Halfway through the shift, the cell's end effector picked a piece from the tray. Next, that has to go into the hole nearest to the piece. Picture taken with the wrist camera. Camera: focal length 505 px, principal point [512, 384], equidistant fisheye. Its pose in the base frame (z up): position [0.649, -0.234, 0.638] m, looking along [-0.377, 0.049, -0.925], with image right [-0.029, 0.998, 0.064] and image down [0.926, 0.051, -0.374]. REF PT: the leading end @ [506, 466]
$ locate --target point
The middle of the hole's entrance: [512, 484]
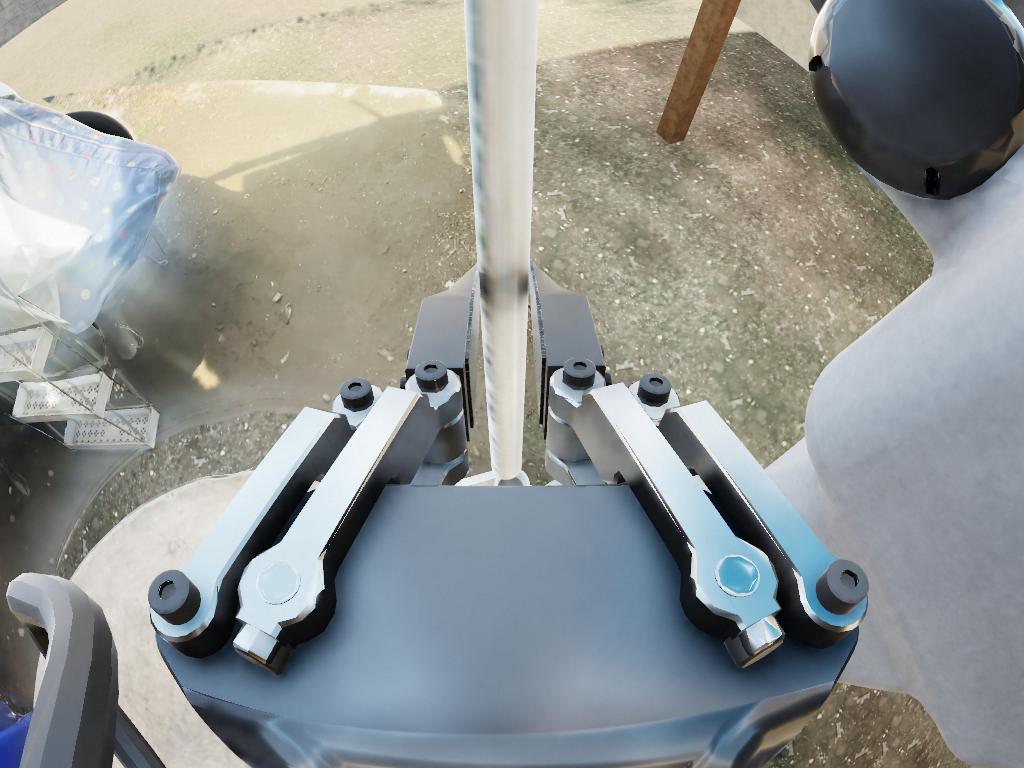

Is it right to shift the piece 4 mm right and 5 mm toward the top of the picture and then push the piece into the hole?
Not yet. That move goes the wrong way. Tilt the piece's top 3 deg right and 13 deg toward the bottom of the picture, pivoting on its leading end. Move the piece 4 mm right and 5 mm toward the bottom of the picture. Then slide it straight in.

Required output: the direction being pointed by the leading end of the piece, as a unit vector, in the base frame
[0.22, 0.07, -0.97]

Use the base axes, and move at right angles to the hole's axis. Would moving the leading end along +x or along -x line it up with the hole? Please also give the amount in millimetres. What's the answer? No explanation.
+x, 5 mm

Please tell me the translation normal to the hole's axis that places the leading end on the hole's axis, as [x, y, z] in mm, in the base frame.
[4.7, 4.1, 0.0]

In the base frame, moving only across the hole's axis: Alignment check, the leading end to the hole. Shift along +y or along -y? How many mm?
+y, 4 mm
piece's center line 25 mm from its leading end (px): [506, 441]
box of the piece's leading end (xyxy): [491, 453, 521, 480]
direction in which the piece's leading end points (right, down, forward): [0.00, 0.57, 0.82]

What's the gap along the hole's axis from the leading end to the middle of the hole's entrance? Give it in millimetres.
Hard to tell from nearly end-on: probably 8 to 35 mm. A look from the side would help.
